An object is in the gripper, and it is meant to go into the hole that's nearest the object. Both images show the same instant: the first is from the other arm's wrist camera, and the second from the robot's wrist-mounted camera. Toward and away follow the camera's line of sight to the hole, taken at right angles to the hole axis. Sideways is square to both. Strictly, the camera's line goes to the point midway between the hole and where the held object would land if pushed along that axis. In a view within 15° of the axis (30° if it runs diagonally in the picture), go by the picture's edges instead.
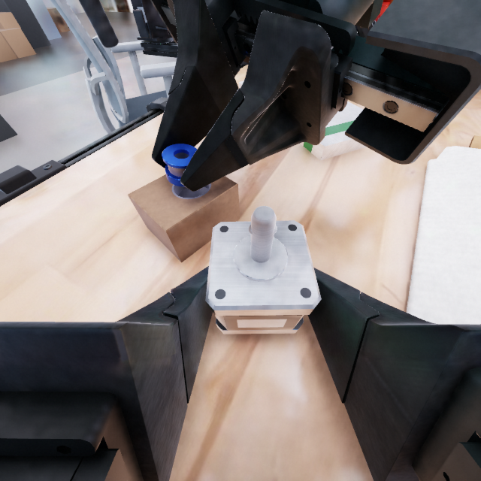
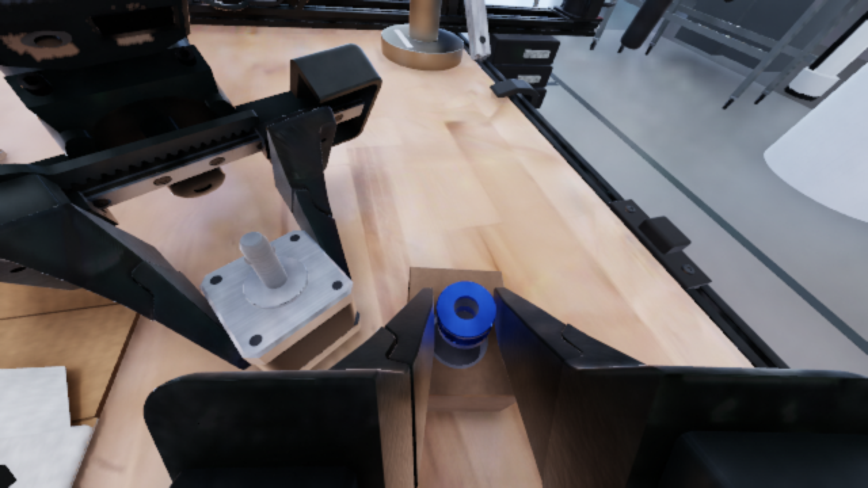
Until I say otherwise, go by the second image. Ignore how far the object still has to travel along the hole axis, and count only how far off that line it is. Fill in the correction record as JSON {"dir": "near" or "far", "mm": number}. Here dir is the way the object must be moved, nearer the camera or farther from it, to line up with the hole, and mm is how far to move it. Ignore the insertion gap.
{"dir": "near", "mm": 3}
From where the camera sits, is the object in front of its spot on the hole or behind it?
behind
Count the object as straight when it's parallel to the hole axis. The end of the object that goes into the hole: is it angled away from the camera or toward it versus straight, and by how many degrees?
Away from the camera, 7°
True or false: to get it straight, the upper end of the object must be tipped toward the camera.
False
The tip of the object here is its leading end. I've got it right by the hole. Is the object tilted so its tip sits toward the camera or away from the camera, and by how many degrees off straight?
Tip away from the camera, 7°
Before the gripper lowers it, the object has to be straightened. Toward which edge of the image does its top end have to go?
Right
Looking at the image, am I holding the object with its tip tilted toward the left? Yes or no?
No
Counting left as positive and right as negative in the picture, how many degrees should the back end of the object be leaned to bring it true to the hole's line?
-5°
